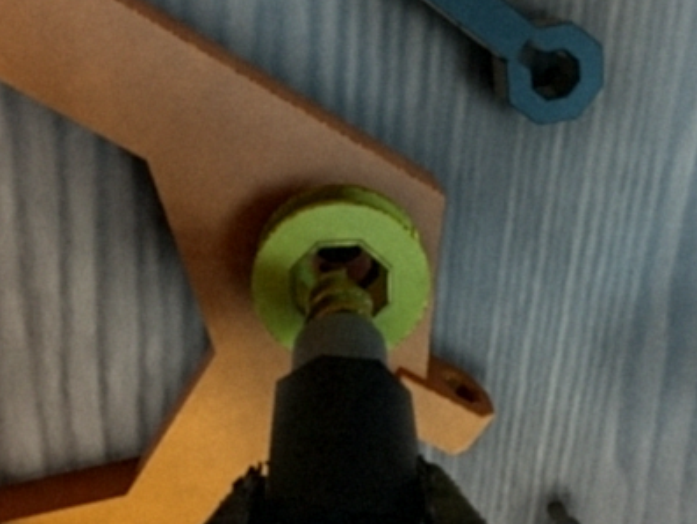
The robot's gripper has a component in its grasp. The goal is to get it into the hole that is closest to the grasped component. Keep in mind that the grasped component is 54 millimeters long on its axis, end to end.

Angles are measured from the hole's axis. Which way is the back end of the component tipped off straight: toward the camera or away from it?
The back end is tipped away from the camera.
